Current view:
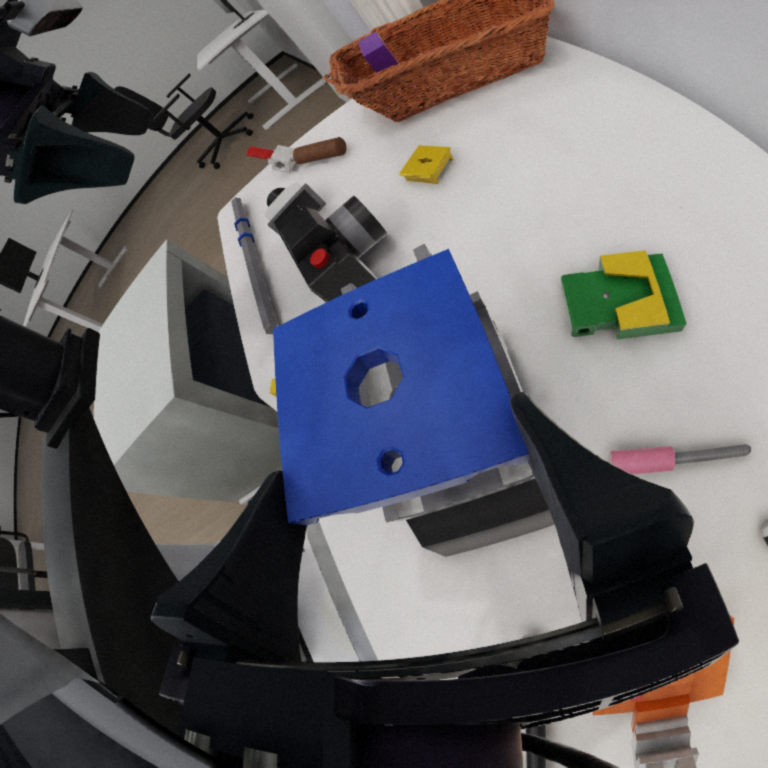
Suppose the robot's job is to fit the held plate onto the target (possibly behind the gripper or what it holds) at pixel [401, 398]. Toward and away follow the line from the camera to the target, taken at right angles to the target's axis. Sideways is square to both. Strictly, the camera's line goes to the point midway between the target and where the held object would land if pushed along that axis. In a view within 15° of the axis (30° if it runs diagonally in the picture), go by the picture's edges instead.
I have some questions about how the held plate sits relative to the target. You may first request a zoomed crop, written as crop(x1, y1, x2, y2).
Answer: crop(220, 90, 640, 510)
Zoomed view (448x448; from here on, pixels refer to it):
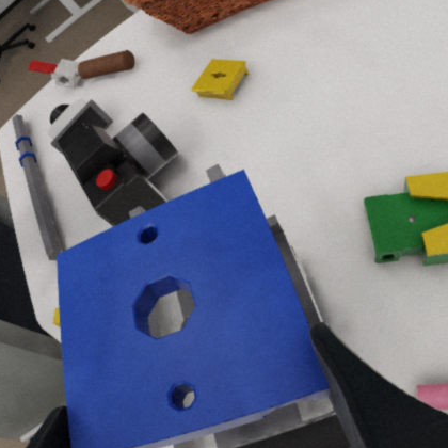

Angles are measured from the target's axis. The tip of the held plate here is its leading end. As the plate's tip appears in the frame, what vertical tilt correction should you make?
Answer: Tip tilted up

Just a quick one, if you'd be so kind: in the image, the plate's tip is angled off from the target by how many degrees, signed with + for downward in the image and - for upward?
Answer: +7.3°
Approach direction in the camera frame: [0.46, 0.27, 0.84]
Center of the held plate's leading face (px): [176, 318]
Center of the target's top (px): [193, 328]

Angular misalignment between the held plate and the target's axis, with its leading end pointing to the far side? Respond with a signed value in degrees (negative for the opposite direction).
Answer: 0.7
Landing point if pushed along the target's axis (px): [193, 328]
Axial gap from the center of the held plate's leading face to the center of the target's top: 14 mm
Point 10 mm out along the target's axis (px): [182, 322]

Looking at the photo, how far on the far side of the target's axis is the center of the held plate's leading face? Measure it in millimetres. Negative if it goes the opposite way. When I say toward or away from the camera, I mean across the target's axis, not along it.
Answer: 0
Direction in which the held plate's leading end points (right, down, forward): [0.39, 0.38, 0.84]

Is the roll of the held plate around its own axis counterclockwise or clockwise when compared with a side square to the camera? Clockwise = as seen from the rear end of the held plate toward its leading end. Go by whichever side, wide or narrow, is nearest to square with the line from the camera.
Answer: Clockwise
